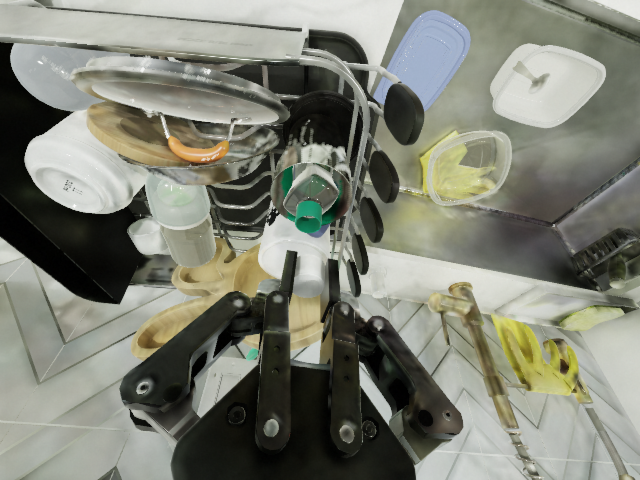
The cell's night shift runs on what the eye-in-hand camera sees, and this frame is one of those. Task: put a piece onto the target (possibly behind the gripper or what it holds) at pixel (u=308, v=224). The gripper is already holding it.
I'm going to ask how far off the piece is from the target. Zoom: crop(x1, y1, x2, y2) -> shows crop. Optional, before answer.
crop(250, 210, 370, 330)
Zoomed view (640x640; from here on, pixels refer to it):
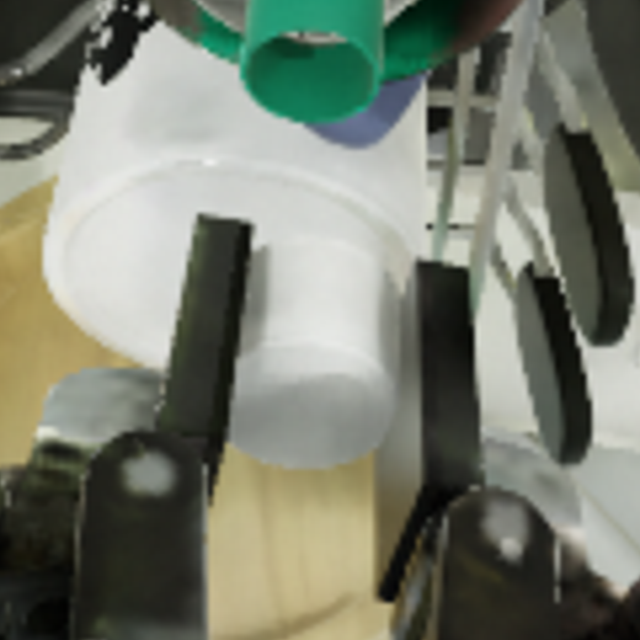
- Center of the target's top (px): [310, 77]
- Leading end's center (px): [309, 302]
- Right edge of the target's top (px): [381, 83]
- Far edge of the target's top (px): [306, 124]
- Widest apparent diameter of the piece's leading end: 180 px
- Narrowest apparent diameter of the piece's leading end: 128 px
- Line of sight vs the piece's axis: 45°
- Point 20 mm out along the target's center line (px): [299, 185]
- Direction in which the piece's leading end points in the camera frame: [-0.01, -0.63, 0.78]
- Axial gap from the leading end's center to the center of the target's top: 35 mm
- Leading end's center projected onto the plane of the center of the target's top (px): [325, 106]
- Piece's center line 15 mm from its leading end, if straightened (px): [300, 403]

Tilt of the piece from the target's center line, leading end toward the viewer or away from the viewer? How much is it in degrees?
Away, 11°

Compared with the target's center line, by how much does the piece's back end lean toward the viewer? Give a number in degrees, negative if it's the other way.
11

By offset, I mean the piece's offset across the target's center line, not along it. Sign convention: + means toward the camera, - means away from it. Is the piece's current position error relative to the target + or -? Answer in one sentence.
The error is -.
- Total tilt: 11°
